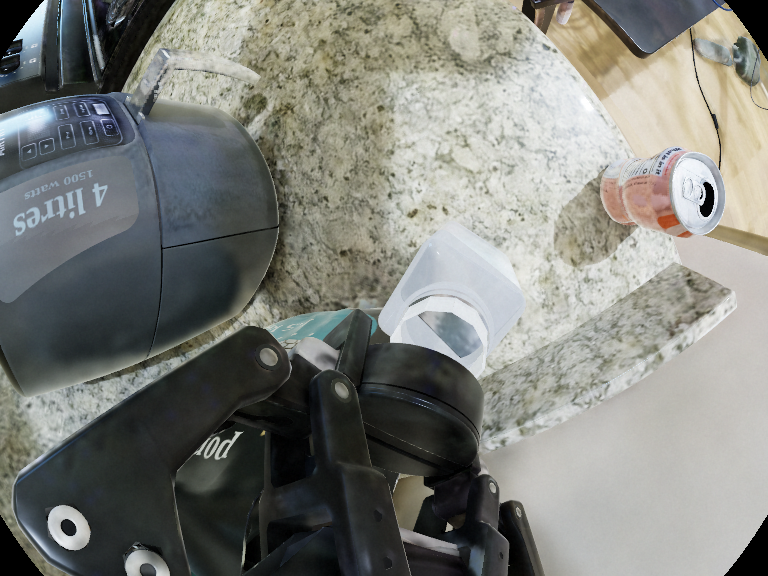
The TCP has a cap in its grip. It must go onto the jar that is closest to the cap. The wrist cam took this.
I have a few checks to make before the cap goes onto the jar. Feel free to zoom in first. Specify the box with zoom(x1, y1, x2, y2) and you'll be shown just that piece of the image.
zoom(250, 210, 540, 500)
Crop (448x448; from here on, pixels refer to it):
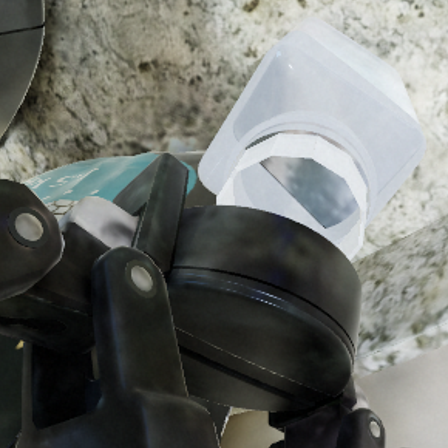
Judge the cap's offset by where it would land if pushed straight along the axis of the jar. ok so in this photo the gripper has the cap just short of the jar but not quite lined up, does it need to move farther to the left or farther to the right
farther to the right
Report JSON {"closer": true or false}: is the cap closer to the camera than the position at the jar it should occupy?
{"closer": true}
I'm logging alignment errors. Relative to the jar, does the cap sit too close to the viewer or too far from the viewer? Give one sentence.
It sits too close to the viewer.
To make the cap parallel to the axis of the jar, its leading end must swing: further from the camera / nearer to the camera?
Further
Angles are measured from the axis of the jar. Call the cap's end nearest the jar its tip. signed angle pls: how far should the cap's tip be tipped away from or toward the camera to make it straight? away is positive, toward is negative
+16°
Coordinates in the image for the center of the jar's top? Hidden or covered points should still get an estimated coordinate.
(289, 222)
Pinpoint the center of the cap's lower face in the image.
(246, 286)
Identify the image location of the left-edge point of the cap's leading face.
(139, 251)
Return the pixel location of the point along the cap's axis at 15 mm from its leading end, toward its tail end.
(229, 340)
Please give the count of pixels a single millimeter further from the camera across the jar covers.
2.8
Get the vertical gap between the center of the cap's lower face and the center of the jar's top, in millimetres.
39
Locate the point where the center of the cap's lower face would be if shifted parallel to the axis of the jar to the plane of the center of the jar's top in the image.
(276, 209)
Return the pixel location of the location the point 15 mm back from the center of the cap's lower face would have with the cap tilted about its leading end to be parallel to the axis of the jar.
(229, 328)
